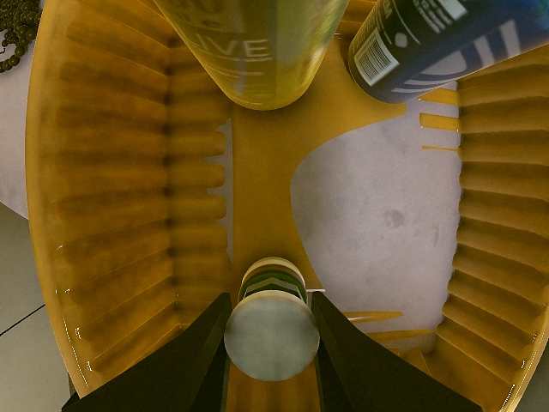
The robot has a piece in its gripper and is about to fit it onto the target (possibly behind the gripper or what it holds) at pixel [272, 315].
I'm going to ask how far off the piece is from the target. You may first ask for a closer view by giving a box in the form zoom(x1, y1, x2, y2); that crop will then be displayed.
zoom(180, 252, 340, 412)
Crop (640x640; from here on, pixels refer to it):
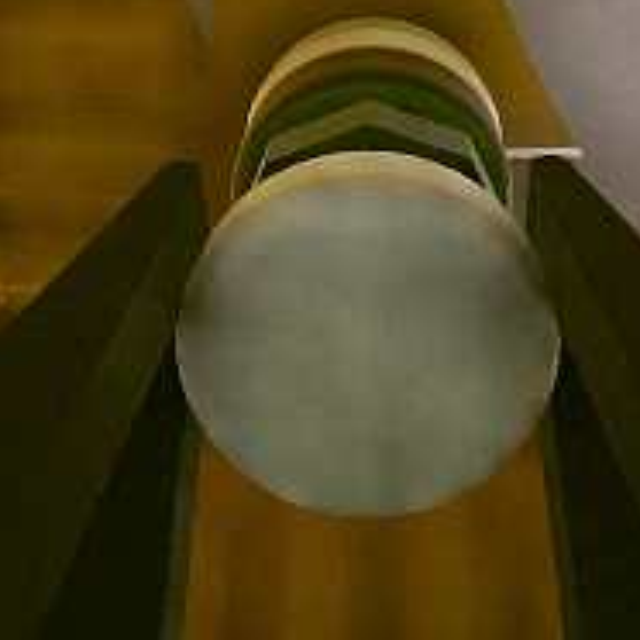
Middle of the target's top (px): (371, 251)
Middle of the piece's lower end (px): (368, 322)
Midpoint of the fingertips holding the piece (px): (366, 208)
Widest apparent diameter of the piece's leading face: 359 px
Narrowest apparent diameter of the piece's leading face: 325 px
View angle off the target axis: 29°
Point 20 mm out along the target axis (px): (370, 366)
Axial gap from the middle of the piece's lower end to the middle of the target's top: 9.7 mm
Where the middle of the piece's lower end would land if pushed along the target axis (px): (369, 270)

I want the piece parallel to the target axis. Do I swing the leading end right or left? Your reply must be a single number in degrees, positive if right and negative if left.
0

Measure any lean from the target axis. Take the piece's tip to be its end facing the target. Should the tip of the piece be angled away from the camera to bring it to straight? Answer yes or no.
no

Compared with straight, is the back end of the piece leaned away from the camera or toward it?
Toward the camera

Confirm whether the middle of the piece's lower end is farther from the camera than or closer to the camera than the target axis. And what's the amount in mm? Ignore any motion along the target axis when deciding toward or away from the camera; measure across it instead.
Farther, 2.3 mm

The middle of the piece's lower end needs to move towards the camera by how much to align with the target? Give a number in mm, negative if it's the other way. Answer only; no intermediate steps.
2.3
